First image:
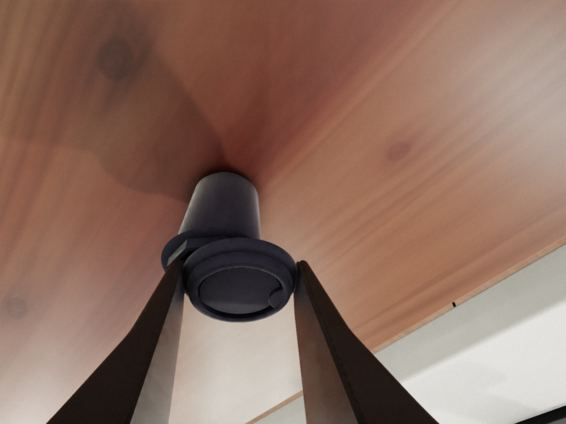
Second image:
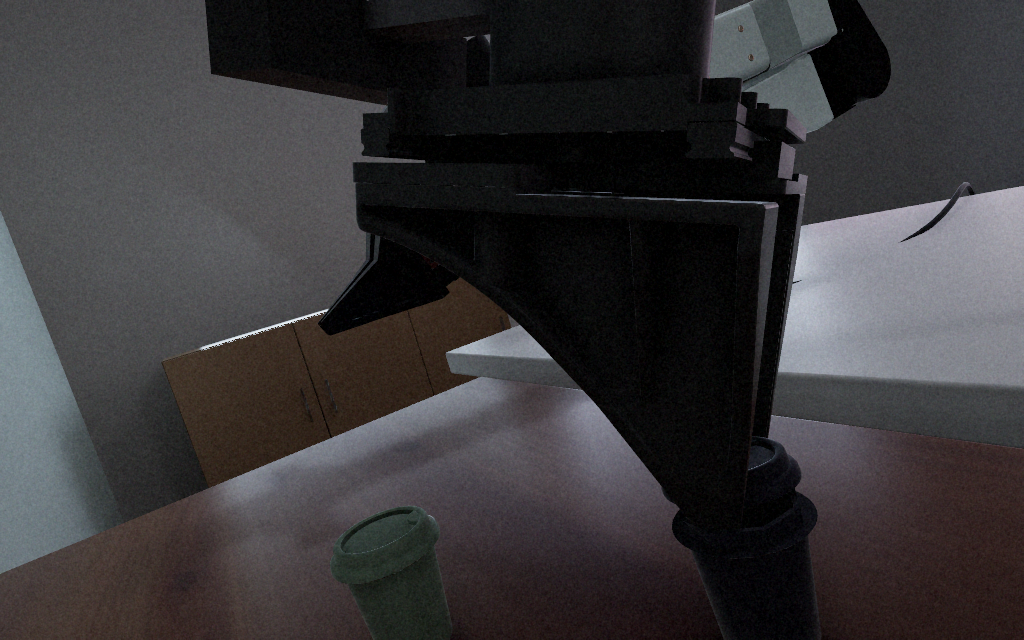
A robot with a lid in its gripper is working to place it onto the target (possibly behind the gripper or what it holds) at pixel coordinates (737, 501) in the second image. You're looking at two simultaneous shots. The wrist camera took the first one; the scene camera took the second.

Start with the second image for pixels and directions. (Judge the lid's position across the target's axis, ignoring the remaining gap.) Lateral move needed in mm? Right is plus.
0.7 mm

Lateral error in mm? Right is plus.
-0.7 mm

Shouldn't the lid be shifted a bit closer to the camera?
Yes

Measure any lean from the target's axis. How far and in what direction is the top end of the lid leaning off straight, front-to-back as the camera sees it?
4° away from the camera

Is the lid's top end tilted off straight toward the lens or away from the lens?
Away from the lens, 4 degrees.
